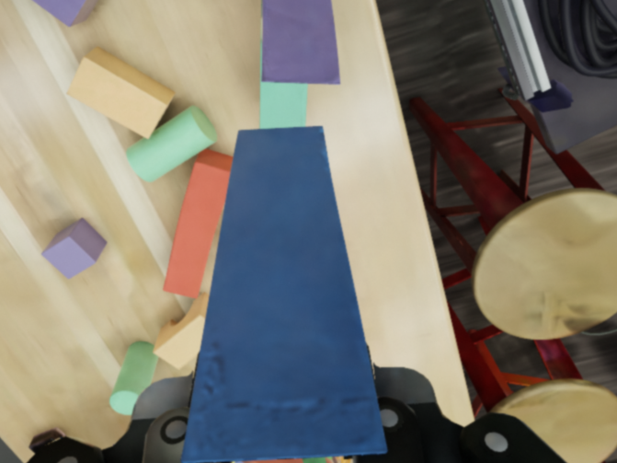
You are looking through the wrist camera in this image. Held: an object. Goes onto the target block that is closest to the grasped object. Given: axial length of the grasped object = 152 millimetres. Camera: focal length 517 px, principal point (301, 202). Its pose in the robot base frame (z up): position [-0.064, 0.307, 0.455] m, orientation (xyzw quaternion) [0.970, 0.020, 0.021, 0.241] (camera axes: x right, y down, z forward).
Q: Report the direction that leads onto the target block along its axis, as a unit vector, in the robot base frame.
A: [0.00, 0.00, -1.00]
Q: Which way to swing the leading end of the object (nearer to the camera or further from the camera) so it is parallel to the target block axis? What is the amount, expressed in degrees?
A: further, 1 degree
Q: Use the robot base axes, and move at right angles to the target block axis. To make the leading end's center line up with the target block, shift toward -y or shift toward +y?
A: +y
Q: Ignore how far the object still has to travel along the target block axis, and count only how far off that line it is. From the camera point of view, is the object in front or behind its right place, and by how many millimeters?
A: Behind, 8.1 mm
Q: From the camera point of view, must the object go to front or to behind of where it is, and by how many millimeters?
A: To front, 8.1 mm
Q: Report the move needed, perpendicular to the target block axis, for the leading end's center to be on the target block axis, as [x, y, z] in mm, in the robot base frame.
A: [0.0, 8.1, 0.0]
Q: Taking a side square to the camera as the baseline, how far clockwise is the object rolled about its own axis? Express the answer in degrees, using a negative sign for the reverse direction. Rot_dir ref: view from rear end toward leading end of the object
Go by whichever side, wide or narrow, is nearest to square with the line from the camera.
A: -2
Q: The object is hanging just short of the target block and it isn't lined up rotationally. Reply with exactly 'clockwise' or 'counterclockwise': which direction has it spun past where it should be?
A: counterclockwise
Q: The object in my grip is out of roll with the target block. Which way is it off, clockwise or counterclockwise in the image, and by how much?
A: Counterclockwise, by 4°.
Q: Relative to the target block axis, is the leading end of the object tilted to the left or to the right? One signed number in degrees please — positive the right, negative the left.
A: 0
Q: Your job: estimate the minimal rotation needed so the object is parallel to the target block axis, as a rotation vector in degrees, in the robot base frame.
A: [-1, 0, 0]
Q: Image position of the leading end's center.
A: (284, 203)
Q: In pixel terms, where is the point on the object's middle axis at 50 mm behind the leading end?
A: (284, 267)
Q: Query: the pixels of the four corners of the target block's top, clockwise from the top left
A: (260, 23), (311, 26), (305, 136), (259, 134)
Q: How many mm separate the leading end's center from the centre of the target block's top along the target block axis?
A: Hard to tell from nearly end-on: roughly 149 to 191 mm. A look from the side would settle it.
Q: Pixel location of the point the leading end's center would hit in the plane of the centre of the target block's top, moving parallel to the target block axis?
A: (283, 93)
